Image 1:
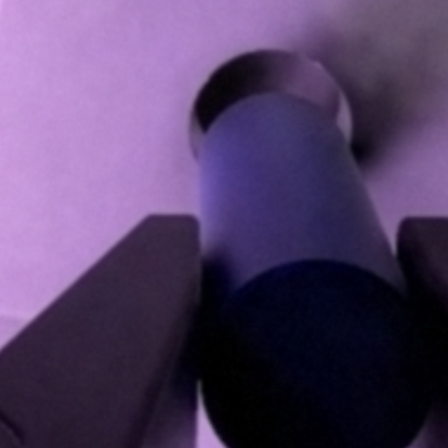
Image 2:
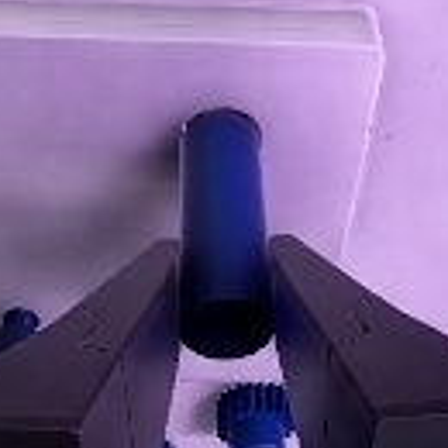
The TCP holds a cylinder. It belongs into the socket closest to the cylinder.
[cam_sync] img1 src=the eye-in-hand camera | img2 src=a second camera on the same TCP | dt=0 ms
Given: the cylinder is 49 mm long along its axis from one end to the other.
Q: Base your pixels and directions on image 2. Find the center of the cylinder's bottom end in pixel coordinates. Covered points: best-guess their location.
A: [219, 141]

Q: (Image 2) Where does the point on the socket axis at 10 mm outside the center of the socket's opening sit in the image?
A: [223, 173]

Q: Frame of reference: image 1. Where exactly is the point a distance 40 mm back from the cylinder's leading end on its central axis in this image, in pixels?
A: [304, 319]

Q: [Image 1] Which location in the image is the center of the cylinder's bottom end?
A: [274, 167]

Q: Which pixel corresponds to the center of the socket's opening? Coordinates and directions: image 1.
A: [270, 128]

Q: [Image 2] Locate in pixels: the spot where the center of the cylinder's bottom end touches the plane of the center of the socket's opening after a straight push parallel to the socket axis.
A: [218, 129]

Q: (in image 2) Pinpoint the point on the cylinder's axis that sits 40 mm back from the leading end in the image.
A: [226, 291]

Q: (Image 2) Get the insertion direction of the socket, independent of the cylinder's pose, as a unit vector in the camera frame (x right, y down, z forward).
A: [0.02, -0.55, 0.84]

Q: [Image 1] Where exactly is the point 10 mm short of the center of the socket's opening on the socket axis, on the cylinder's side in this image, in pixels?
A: [274, 154]

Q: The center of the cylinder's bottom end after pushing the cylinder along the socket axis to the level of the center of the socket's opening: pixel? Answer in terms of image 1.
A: [273, 157]

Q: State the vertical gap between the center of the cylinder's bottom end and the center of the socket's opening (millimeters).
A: 4 mm

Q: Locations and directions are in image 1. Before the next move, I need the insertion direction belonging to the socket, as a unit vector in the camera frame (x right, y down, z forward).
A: [0.02, -0.06, 1.00]

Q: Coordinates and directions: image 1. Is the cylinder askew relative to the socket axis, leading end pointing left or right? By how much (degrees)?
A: Left, 1°

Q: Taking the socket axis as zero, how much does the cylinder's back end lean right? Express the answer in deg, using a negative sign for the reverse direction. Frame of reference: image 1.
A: 1

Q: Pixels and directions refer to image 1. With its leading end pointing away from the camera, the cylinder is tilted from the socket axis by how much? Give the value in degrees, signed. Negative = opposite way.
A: 0

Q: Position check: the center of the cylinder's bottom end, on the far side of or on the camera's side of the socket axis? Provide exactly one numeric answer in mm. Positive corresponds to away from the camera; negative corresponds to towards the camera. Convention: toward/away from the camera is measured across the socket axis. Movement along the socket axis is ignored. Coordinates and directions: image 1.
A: 3

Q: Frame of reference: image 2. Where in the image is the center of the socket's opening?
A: [220, 141]
